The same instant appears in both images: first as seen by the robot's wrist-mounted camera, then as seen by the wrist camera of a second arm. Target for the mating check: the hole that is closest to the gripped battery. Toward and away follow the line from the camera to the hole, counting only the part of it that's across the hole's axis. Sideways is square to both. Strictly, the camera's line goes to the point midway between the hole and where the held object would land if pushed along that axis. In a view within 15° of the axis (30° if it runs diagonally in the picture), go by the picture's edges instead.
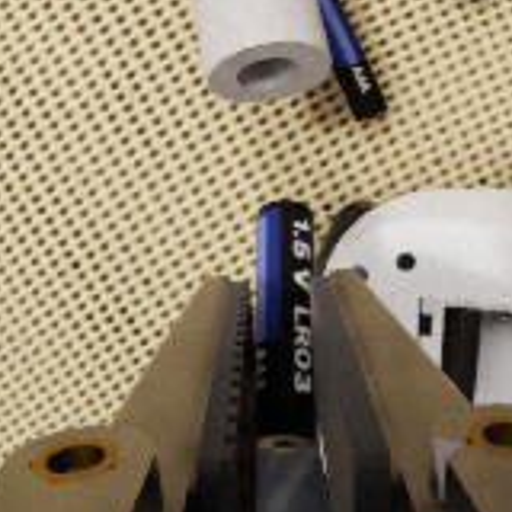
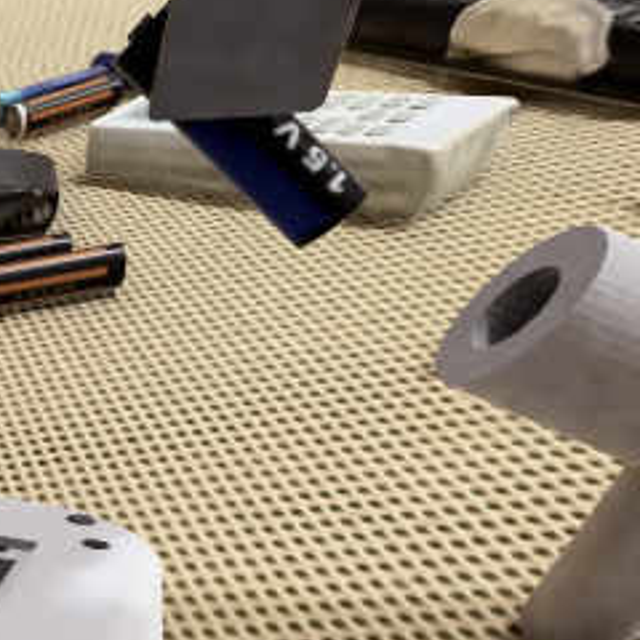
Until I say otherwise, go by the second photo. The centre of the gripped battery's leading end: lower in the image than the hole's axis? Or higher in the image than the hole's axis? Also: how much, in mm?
higher, 1.0 mm
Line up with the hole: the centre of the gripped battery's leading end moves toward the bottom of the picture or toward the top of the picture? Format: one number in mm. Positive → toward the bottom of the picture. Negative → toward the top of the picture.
1.0
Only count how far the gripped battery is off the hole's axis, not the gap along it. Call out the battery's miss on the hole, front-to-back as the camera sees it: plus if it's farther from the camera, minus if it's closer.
+2.1 mm
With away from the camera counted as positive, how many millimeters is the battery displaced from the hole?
2.1 mm
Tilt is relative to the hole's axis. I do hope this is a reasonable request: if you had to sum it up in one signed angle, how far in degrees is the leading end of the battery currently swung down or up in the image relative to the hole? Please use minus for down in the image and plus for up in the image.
-16.8°
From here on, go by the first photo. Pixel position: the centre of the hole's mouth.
x=269, y=74
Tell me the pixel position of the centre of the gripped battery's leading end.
x=285, y=212
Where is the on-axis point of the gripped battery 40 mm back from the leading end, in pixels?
x=285, y=423
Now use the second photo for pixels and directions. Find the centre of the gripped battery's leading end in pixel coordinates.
x=333, y=222
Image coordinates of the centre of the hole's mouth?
x=514, y=307
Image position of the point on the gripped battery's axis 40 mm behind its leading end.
x=156, y=44
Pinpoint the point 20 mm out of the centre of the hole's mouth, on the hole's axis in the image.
x=390, y=255
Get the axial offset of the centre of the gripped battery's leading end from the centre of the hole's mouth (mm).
29.5 mm
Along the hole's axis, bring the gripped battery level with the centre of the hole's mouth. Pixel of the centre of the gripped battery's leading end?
x=513, y=298
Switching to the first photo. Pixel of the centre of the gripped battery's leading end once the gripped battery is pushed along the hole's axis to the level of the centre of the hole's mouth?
x=257, y=75
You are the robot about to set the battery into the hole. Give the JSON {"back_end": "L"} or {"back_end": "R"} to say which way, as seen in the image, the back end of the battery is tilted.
{"back_end": "L"}
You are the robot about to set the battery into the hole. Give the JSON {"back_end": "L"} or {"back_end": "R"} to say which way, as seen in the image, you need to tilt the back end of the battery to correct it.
{"back_end": "R"}
